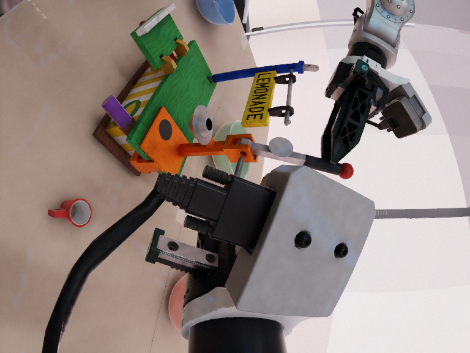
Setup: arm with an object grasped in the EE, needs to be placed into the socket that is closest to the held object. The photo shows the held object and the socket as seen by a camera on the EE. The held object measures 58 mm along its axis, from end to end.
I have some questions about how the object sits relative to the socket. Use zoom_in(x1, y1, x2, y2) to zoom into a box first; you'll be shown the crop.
zoom_in(180, 100, 280, 200)
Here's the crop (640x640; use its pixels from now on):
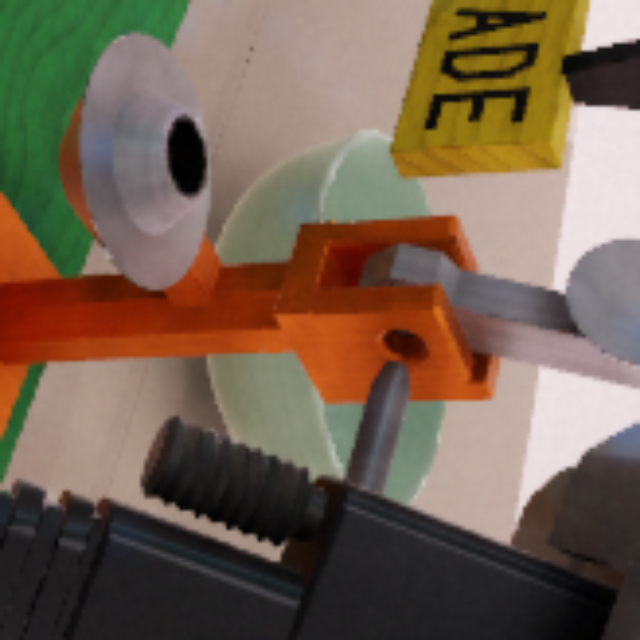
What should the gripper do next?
Swing the object's rear end 6° towards the camera, pivoting on its leading end. Then guide it straight in.
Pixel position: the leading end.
(396, 366)
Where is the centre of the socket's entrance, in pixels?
(403, 346)
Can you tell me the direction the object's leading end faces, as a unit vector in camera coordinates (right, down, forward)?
[0.25, -0.88, 0.40]
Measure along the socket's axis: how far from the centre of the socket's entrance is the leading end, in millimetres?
3.7 mm
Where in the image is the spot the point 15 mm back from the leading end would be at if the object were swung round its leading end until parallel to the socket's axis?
(375, 451)
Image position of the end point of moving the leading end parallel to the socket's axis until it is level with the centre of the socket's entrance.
(401, 346)
